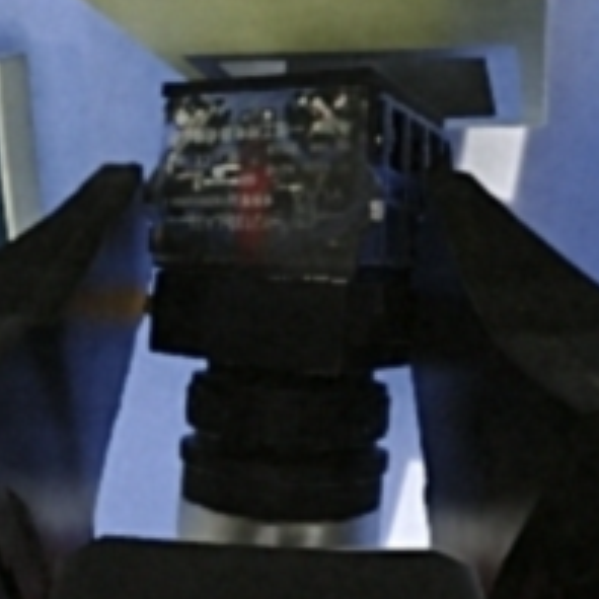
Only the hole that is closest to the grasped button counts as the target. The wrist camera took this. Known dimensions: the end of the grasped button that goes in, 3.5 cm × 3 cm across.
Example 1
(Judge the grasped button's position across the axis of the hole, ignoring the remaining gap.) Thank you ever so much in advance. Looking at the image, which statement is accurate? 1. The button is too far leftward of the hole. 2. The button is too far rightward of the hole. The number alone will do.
1

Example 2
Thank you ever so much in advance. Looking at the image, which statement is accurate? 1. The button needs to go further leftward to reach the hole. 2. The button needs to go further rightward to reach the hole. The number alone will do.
2
